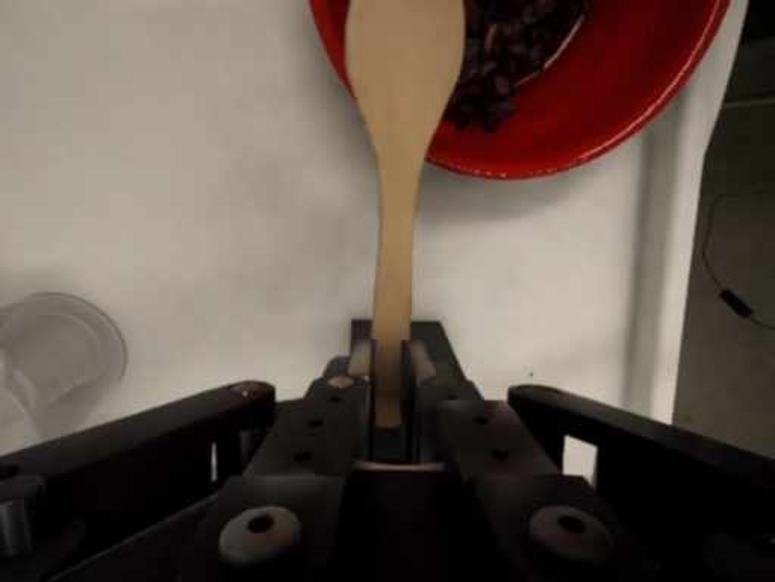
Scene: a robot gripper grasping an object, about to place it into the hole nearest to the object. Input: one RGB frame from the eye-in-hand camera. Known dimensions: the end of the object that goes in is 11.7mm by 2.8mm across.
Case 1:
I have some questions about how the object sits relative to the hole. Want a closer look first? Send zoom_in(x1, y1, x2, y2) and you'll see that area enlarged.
zoom_in(270, 320, 450, 500)
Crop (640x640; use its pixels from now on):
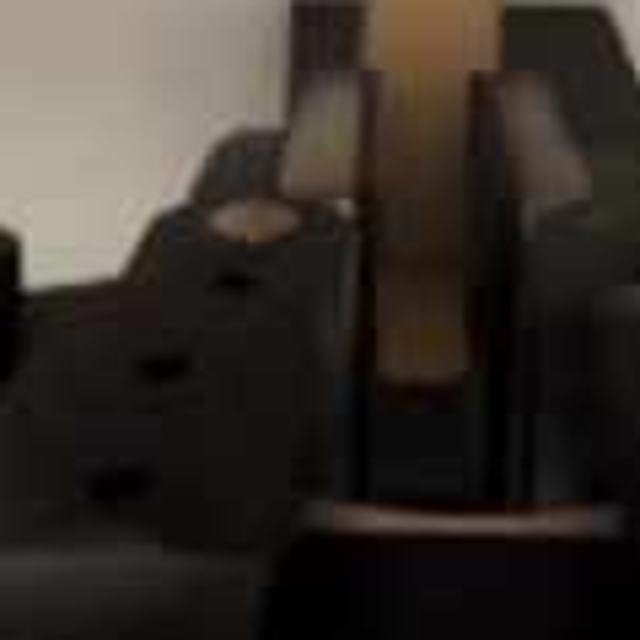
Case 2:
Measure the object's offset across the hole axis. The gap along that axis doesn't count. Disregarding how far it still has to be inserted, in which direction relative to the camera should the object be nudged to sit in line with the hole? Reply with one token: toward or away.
toward
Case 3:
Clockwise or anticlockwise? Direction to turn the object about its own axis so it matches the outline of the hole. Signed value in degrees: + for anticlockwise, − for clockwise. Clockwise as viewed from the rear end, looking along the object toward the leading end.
3.7
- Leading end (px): (418, 378)
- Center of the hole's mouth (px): (446, 512)
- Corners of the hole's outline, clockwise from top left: (372, 496), (516, 497), (522, 529), (374, 529)
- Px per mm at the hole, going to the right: 11.1
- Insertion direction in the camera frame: [-0.05, 0.95, 0.31]
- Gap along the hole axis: 10.6 mm
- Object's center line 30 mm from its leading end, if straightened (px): (437, 77)
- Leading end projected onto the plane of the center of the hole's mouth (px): (412, 475)
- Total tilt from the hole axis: 1.3°
